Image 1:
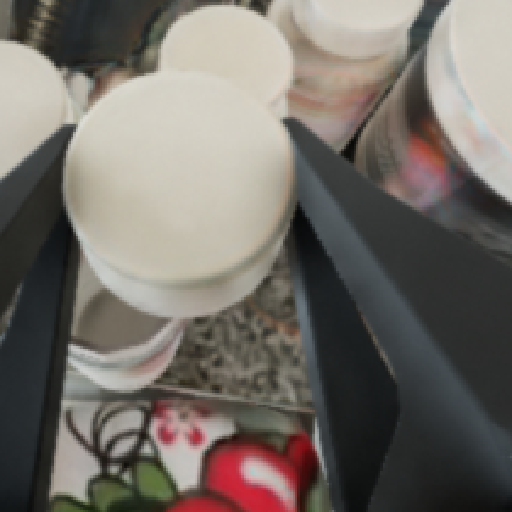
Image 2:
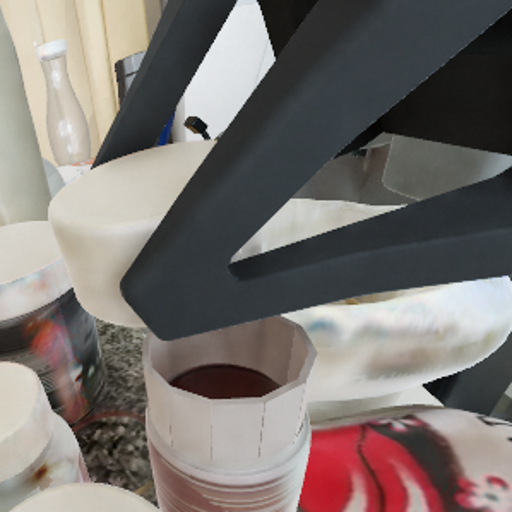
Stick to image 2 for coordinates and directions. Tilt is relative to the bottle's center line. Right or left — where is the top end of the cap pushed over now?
It is pushed over to the left.

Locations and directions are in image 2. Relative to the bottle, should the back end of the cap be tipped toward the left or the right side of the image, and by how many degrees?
Toward the right side, 2 degrees

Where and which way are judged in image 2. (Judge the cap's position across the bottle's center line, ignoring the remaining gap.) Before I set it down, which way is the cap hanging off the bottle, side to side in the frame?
Left

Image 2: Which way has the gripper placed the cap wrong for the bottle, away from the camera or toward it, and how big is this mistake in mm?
Away from the camera, 10.7 mm.

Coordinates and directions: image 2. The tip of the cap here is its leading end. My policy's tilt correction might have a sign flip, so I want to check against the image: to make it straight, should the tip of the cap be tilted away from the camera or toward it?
The tip should be tilted toward the camera.
